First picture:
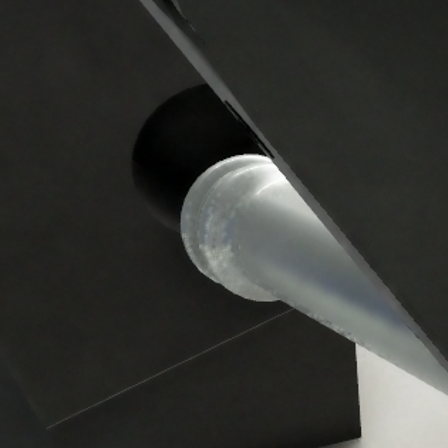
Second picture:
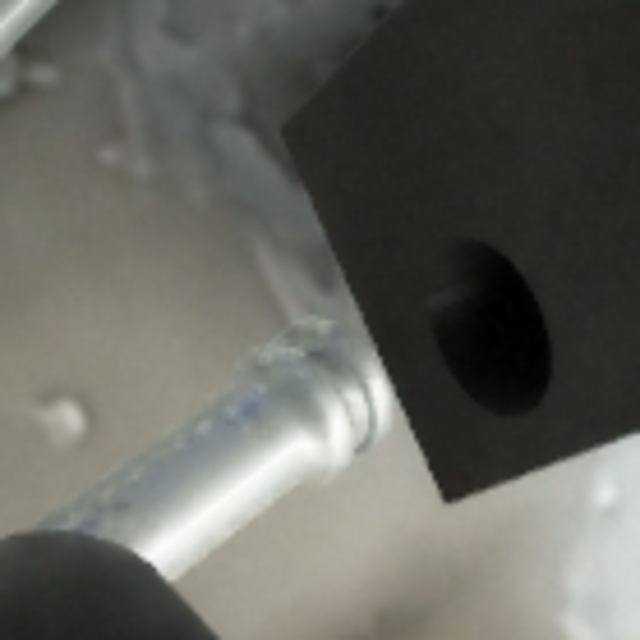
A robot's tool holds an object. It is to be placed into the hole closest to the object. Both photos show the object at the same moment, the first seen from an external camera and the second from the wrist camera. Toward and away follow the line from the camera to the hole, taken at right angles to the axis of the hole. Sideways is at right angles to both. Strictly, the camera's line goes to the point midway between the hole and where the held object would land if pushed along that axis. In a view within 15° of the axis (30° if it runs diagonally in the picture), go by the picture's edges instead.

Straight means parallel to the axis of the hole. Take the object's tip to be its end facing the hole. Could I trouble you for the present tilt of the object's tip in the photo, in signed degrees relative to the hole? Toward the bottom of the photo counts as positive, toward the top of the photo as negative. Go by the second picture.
-13°
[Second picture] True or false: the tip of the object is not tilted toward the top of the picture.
False
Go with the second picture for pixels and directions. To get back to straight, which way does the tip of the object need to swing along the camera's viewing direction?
Toward the camera
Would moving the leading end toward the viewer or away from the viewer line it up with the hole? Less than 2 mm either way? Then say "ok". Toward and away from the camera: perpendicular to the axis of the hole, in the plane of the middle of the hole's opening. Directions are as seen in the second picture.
ok
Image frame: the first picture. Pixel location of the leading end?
(241, 218)
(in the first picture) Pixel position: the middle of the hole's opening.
(214, 161)
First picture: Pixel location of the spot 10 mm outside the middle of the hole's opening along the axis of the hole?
(229, 189)
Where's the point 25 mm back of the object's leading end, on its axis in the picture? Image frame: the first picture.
(337, 264)
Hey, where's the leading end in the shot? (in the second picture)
(341, 377)
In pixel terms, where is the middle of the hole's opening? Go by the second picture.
(485, 328)
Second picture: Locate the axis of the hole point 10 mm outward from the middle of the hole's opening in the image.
(412, 355)
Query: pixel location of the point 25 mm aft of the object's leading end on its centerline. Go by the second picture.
(160, 510)
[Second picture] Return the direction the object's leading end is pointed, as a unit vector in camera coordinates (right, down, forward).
[0.70, -0.39, 0.60]
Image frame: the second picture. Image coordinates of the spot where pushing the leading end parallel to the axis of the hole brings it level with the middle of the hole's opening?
(484, 324)
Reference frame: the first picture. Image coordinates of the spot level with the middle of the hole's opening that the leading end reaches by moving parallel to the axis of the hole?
(210, 163)
